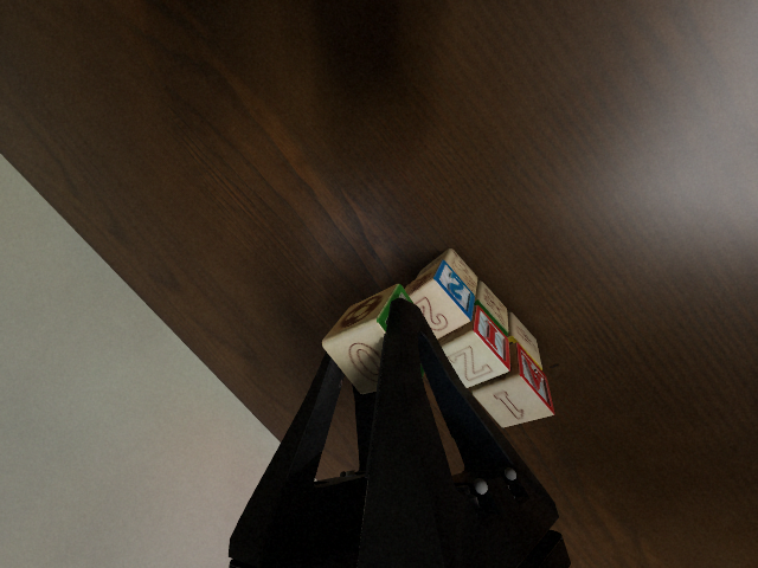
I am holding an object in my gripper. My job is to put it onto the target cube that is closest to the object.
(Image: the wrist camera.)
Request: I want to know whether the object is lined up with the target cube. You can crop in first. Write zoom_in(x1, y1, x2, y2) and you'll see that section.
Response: zoom_in(290, 200, 520, 430)
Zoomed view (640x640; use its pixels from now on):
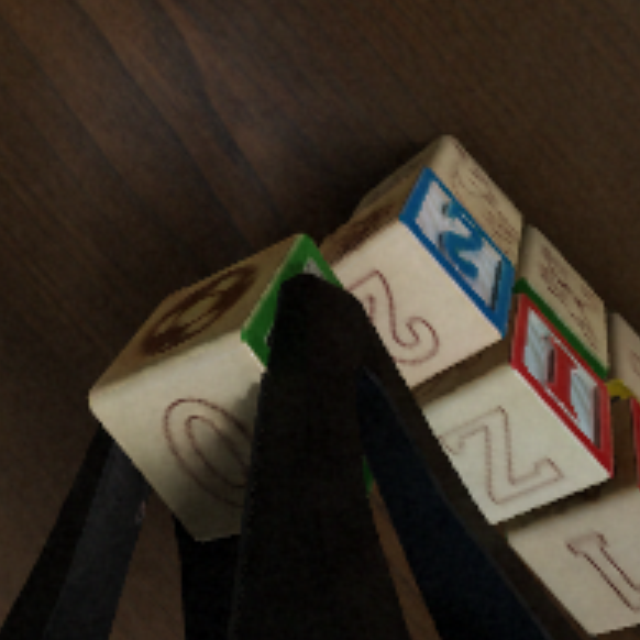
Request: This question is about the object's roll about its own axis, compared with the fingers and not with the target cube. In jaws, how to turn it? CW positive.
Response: -2°
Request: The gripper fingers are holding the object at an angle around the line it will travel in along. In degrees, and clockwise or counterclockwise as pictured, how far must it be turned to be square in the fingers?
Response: 2 degrees, counterclockwise
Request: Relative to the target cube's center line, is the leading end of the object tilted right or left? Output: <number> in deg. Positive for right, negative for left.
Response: -3
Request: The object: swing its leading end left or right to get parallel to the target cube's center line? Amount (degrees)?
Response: 3° right
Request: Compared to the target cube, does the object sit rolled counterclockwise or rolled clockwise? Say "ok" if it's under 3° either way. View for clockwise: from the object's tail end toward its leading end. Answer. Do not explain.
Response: clockwise
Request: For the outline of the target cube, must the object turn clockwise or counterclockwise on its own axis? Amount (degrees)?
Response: 10° counterclockwise
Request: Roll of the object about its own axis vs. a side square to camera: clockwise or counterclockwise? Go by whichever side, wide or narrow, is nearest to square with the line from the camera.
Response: clockwise
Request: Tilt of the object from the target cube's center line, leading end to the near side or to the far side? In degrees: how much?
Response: 2° to the near side
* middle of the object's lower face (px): [281, 332]
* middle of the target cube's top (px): [389, 318]
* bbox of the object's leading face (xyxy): [169, 227, 403, 419]
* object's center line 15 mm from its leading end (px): [253, 386]
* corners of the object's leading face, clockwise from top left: [169, 294], [305, 227], [403, 372], [262, 419]
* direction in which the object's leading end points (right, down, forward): [0.34, -0.45, 0.83]
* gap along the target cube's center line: 1.9 cm
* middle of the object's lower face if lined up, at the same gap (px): [365, 374]
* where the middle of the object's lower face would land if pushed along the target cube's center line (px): [313, 281]
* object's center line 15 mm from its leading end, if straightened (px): [249, 382]
